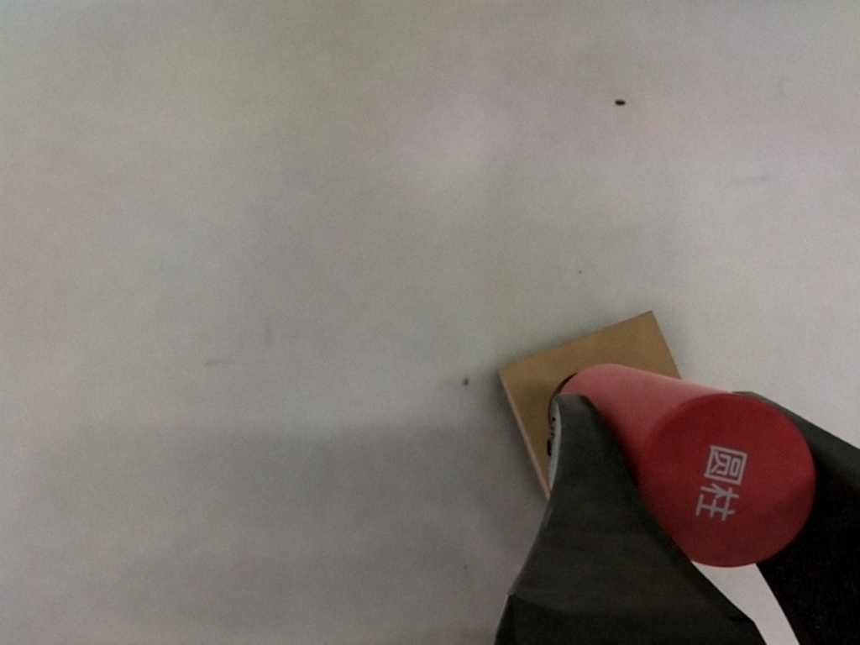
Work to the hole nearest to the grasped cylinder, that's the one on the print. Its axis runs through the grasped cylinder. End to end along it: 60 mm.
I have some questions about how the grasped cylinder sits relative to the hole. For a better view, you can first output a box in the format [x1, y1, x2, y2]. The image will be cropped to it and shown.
[480, 290, 770, 580]
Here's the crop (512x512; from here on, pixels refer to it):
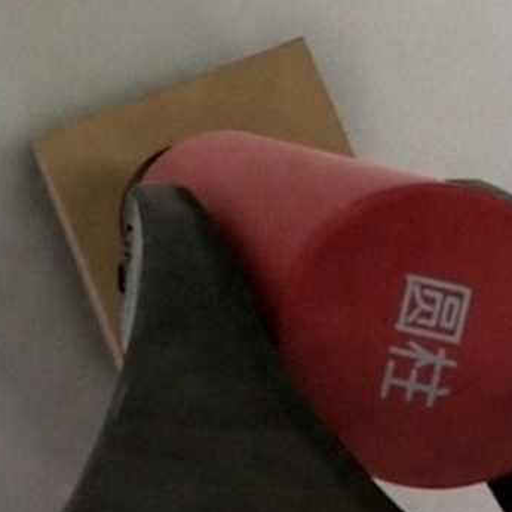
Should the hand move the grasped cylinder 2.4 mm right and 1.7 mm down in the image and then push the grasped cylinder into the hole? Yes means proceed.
No. Tilt the grasped cylinder's rear end 4° left and 7° up in the image, pivoting on its leading end. Then make that move, and slide it straight in.
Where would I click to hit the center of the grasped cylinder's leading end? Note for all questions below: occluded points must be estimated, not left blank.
[225, 222]
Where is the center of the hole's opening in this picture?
[204, 221]
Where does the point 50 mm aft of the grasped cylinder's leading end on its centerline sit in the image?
[370, 313]
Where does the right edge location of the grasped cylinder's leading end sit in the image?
[321, 222]
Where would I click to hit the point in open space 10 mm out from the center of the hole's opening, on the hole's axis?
[216, 225]
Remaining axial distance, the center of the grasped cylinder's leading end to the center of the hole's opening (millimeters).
Can't tell exactly when looking along the axis: probably 25 to 45 mm. A look from the side would settle it.
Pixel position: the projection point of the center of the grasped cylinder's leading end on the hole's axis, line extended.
[241, 234]
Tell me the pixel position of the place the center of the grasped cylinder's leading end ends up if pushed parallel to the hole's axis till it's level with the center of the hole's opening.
[190, 212]
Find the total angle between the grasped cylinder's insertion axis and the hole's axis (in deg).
8°
